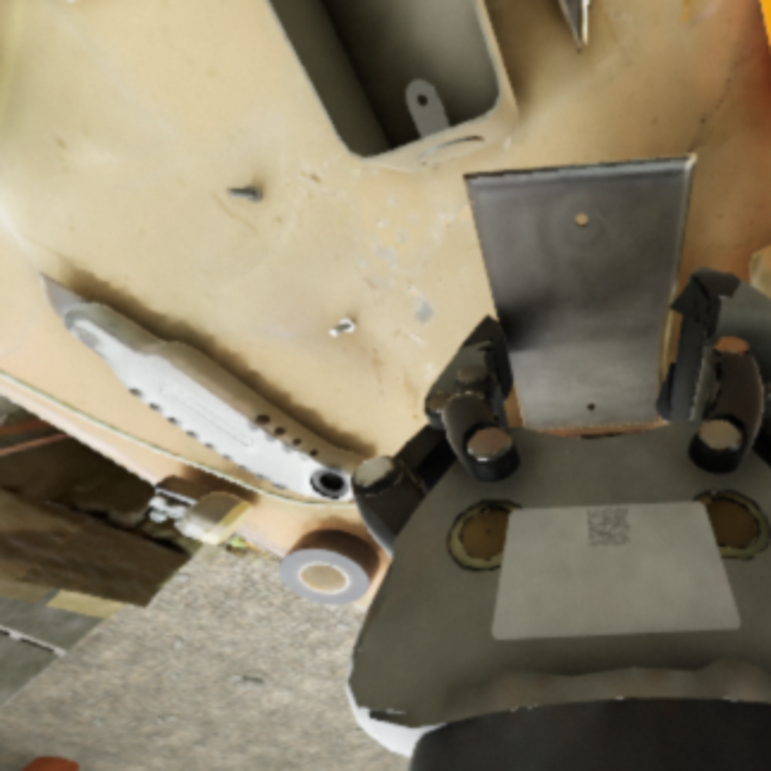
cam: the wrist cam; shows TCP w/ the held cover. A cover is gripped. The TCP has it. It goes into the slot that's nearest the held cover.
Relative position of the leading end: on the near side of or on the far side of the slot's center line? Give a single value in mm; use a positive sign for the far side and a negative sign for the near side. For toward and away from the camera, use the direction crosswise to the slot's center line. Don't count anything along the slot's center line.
5.4
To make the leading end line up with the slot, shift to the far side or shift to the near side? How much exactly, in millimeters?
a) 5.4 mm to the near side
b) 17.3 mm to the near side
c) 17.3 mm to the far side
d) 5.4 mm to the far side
a
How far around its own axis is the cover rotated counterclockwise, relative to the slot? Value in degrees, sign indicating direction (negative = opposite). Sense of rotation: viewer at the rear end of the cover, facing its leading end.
-0.9
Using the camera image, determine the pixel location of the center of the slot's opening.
(597, 439)
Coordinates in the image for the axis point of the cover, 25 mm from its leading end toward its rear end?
(590, 388)
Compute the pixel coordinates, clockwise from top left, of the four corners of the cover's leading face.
(525, 428), (656, 420), (657, 424), (525, 431)
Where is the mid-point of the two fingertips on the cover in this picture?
(586, 331)
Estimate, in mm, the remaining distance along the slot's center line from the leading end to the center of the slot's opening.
3.8 mm
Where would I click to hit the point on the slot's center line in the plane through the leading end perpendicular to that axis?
(597, 434)
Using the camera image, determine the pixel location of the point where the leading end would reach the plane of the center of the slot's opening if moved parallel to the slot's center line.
(591, 431)
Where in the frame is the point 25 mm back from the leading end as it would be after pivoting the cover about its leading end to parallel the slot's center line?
(589, 388)
